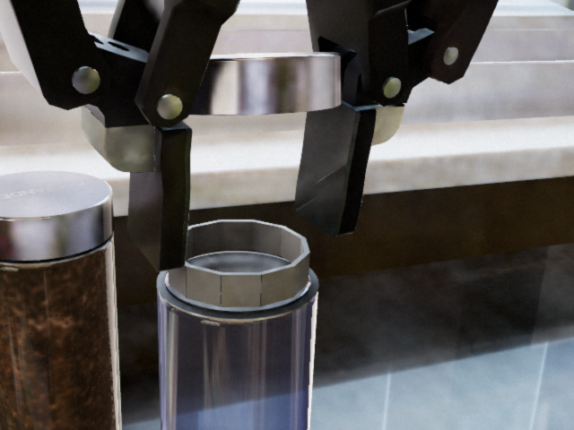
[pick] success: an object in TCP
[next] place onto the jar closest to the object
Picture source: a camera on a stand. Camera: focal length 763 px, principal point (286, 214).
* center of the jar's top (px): (239, 244)
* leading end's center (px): (253, 106)
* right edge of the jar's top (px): (310, 246)
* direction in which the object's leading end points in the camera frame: [0.03, 0.97, 0.22]
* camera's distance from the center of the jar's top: 20.1 cm
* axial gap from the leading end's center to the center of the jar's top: 36.8 mm
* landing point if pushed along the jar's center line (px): (250, 243)
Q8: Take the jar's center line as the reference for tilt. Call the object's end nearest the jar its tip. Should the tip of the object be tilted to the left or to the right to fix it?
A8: The tip should be tilted to the left.
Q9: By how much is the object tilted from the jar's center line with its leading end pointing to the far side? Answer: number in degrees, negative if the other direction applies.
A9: -8
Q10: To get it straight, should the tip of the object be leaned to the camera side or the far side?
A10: Lean it 8° to the far side.
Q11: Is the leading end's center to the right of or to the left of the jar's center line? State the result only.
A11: right
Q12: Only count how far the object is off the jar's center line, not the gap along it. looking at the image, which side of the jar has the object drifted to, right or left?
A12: right
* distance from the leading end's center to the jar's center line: 3.2 mm
